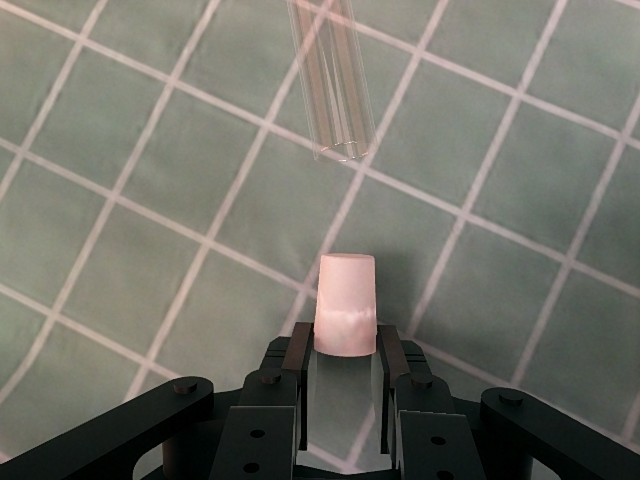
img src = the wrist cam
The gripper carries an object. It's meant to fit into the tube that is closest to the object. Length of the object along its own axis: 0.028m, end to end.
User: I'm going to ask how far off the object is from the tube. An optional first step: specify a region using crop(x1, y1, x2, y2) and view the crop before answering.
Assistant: crop(160, 70, 470, 380)
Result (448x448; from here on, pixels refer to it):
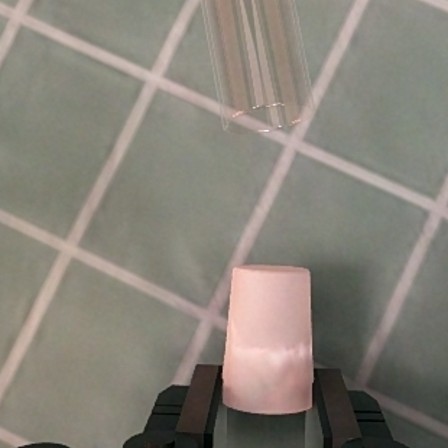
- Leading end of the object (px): (271, 267)
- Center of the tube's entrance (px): (269, 120)
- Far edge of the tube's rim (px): (270, 131)
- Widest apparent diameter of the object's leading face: 77 px
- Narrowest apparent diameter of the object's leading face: 6 px
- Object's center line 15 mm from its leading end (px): (269, 339)
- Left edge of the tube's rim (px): (227, 128)
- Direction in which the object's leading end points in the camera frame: [0.03, -1.00, -0.04]
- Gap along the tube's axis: 30.6 mm
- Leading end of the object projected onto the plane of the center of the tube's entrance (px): (245, 125)
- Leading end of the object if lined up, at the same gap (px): (295, 263)

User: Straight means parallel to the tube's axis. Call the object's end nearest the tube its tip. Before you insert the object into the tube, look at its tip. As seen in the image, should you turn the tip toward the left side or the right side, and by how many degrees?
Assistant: The left side, 12.1 degrees

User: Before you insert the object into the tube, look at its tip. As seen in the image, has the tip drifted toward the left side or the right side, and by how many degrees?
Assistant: The right side, 12.1 degrees

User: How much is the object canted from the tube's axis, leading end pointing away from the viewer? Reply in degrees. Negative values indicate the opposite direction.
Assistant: -7.5

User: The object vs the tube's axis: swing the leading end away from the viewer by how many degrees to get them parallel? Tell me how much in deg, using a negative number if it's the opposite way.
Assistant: 7.5

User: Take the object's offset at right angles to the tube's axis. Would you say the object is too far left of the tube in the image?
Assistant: Yes
